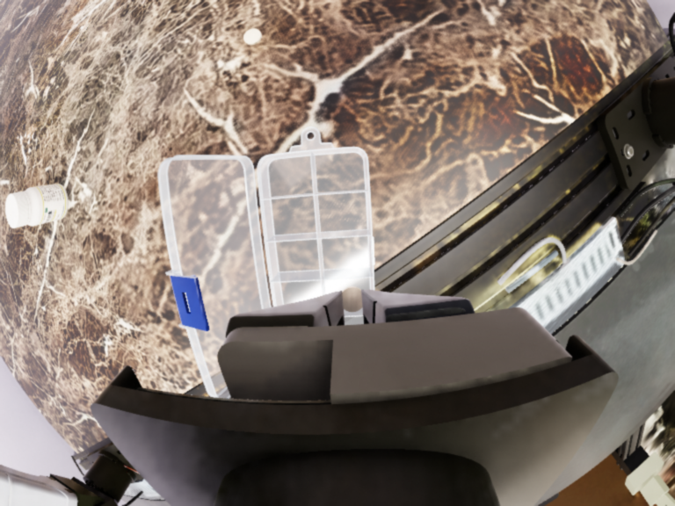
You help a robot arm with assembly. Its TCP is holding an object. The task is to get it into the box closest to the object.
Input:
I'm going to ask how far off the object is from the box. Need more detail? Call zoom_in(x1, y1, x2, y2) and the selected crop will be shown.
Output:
zoom_in(290, 230, 430, 370)
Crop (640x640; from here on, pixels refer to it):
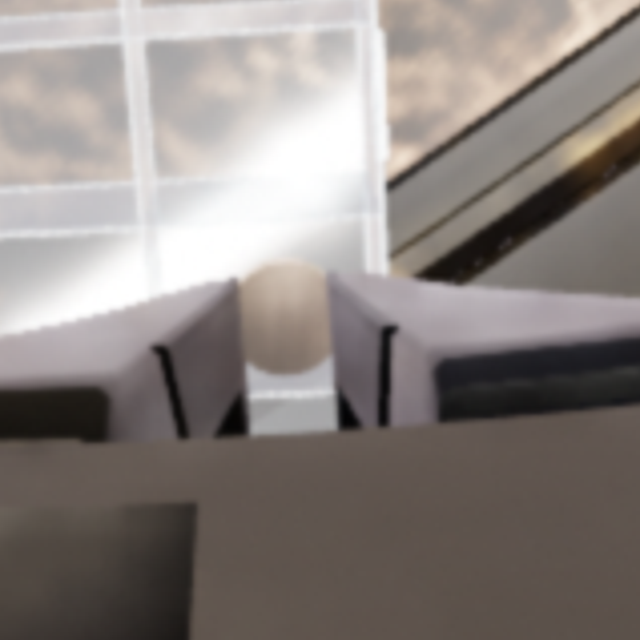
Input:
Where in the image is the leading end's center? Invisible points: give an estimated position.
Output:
(284,310)
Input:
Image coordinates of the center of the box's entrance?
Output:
(255,128)
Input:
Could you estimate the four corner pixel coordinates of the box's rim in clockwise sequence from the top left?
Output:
(128,42), (370,26), (378,211), (144,224)
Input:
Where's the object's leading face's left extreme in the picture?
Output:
(226,311)
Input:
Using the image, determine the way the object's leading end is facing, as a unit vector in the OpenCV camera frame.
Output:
[0.01, -0.13, 0.99]
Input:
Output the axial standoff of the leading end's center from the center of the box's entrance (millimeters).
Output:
34.0 mm
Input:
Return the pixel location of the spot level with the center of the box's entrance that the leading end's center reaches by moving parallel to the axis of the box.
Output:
(280,205)
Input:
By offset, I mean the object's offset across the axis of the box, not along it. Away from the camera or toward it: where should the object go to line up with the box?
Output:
Toward it
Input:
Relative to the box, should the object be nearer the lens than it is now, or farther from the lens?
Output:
Nearer
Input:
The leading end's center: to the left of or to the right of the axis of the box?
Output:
Right
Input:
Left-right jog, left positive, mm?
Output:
3.0 mm
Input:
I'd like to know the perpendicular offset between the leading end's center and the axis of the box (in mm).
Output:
10.7 mm
